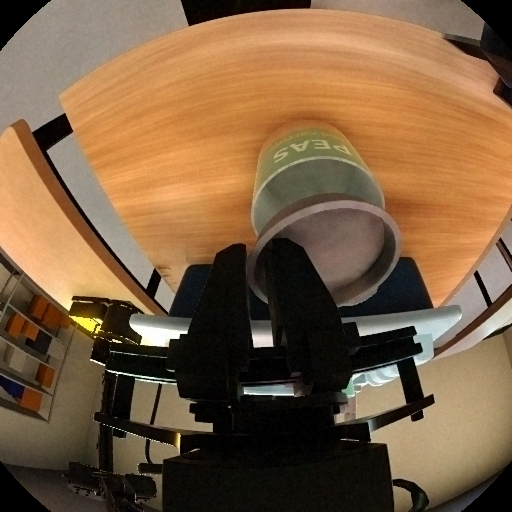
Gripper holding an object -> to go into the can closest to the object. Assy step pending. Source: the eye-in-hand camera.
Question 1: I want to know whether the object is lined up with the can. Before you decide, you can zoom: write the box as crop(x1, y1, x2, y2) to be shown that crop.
crop(170, 80, 400, 310)
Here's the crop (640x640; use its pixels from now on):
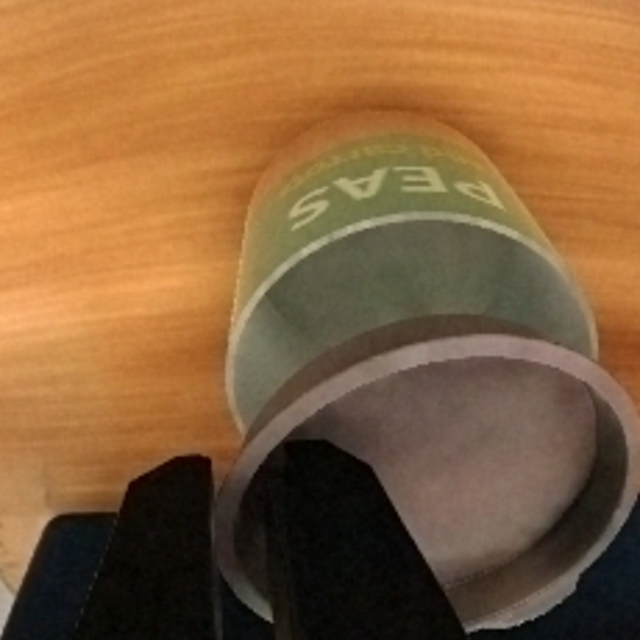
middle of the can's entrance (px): (417, 388)
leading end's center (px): (425, 479)
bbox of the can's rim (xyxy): [232, 219, 592, 505]
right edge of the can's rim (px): (592, 357)
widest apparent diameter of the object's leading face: 372 px
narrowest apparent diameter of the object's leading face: 261 px
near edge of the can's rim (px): (380, 223)
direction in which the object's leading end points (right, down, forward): [-0.04, -0.72, 0.69]
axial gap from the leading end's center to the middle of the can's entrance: 13.9 mm
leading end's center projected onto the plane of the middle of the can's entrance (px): (414, 418)
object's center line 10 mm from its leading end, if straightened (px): (433, 530)

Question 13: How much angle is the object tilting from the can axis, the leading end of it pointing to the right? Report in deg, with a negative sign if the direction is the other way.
-7

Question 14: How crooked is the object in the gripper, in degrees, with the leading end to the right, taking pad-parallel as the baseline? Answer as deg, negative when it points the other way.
0

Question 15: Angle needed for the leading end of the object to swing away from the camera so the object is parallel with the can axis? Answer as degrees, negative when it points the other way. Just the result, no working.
-1

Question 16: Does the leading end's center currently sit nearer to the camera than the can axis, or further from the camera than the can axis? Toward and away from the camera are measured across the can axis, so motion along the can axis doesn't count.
further

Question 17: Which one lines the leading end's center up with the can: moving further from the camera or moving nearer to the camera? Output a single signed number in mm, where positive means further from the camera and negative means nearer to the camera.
-6.6
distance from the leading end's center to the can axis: 6.7 mm
